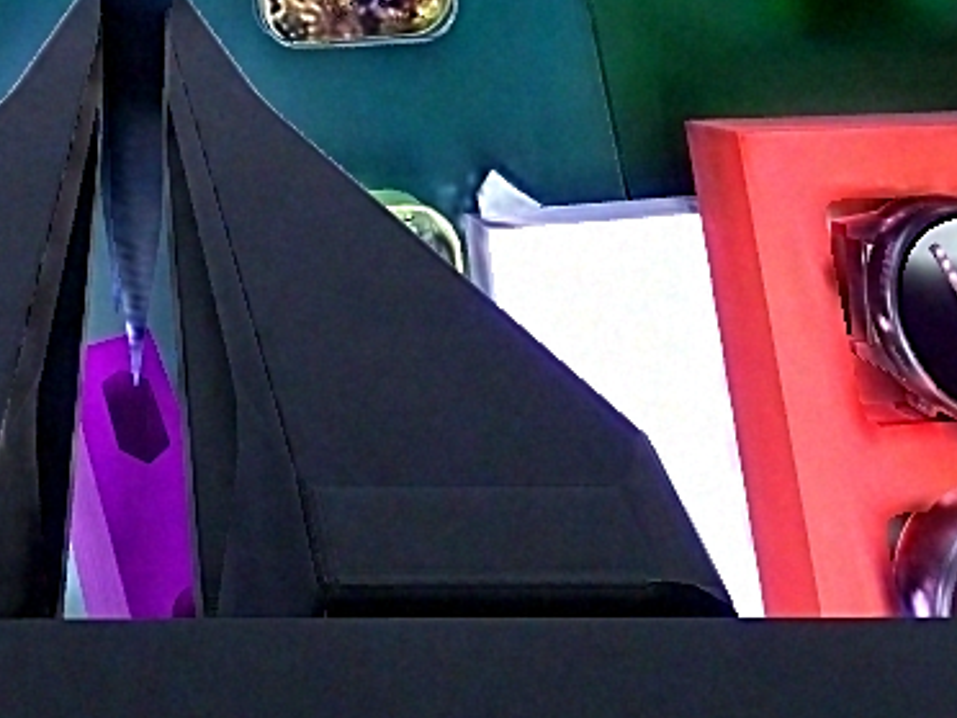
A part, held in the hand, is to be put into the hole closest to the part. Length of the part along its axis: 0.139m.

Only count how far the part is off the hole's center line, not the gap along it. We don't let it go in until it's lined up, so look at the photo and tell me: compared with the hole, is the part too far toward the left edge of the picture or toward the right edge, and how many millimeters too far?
Toward the left edge, 2.2 mm
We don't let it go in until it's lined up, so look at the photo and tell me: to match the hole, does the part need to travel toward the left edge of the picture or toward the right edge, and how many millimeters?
Toward the right edge, 2.2 mm
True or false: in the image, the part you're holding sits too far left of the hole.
True
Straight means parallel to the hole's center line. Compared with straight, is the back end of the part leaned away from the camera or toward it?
Toward the camera
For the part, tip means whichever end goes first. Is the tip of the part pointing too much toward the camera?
No
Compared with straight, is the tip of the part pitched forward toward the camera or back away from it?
The tip is pitched back away from the camera.
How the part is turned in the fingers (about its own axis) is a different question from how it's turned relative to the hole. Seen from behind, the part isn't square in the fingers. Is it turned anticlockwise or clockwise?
anticlockwise
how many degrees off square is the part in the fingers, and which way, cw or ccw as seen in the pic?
17° ccw
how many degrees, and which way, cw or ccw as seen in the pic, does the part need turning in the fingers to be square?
17° cw
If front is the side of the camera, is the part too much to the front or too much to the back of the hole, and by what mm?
Too much to the back, 5.9 mm.
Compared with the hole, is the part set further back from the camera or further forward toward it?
Further back
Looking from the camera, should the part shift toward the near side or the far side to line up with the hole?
Near side
